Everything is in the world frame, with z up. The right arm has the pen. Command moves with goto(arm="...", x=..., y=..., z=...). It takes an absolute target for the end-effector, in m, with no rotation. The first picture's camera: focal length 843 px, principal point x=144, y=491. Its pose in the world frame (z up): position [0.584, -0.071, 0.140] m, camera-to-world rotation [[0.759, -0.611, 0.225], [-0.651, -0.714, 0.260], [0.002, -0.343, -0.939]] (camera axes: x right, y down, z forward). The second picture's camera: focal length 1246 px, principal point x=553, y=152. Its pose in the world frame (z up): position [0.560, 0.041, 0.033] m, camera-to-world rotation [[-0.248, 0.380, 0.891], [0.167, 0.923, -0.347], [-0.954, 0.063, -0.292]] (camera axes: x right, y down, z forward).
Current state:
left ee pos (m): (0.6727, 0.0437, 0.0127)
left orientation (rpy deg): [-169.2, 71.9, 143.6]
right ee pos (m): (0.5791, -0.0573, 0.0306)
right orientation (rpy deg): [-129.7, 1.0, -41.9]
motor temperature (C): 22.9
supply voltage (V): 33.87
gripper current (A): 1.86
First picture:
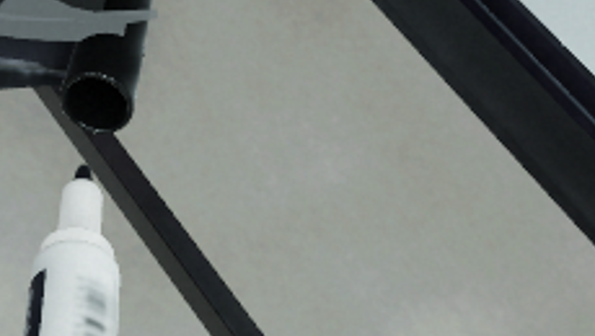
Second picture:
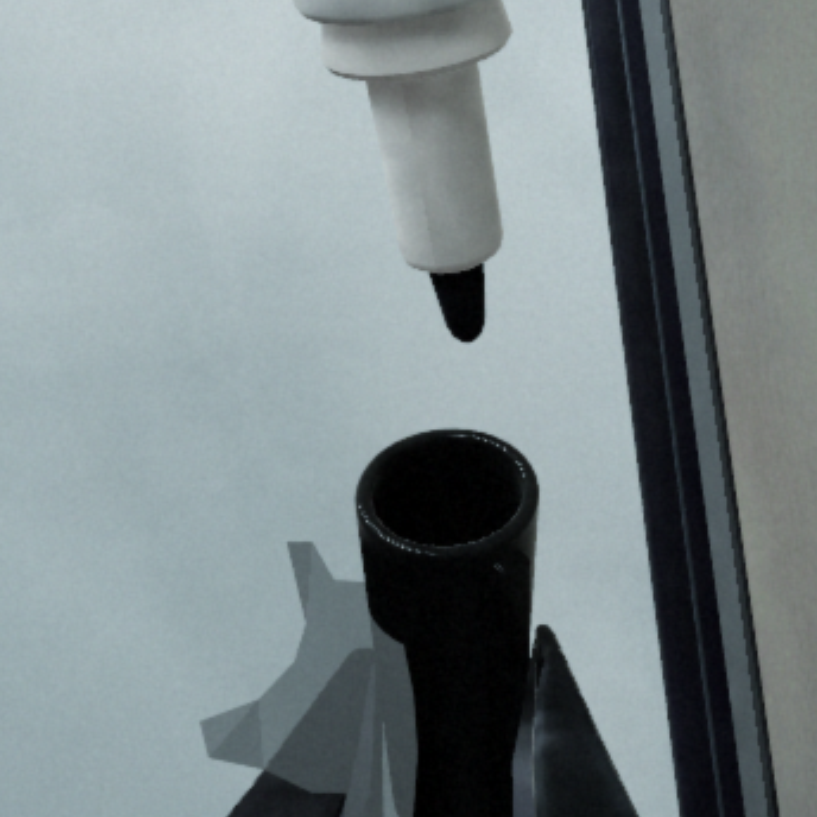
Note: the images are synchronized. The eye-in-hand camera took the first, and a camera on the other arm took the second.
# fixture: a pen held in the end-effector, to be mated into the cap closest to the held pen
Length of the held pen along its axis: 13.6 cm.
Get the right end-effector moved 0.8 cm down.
goto(arm="right", x=0.5791, y=-0.0573, z=0.0226)
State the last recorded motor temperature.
22.9 C
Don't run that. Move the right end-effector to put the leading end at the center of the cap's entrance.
goto(arm="right", x=0.5894, y=-0.0483, z=0.0317)
